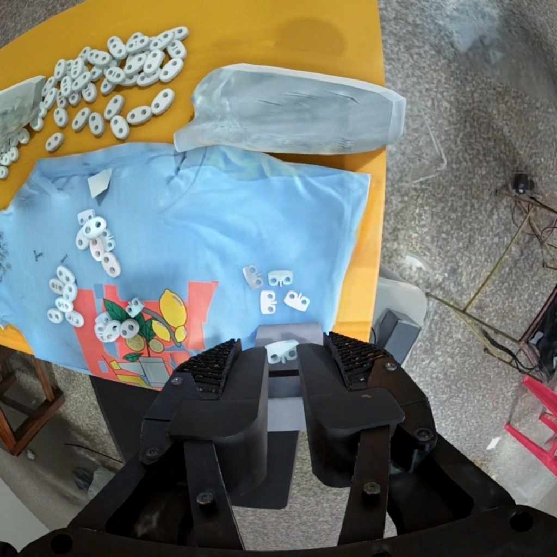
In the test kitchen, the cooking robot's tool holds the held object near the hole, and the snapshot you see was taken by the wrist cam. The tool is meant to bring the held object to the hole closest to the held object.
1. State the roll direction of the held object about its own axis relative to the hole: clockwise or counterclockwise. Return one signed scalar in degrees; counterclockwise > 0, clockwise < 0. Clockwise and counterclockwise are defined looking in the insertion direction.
17
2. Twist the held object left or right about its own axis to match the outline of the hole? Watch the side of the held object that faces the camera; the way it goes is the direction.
Left
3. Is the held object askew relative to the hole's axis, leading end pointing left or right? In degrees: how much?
Left, 1 degree
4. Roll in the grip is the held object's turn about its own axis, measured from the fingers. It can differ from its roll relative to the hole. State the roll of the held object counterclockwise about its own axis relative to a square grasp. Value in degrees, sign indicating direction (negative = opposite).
15
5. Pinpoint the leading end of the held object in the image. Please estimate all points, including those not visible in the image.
[283, 362]
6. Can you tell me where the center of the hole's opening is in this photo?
[280, 373]
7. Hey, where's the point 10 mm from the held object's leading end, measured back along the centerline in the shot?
[281, 346]
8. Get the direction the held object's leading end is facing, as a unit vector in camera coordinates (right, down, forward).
[0.07, 0.97, 0.22]
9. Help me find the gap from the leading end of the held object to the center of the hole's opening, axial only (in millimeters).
8.0 mm
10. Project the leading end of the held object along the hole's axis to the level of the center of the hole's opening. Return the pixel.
[284, 373]
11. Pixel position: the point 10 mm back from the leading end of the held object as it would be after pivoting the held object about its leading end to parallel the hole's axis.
[281, 346]
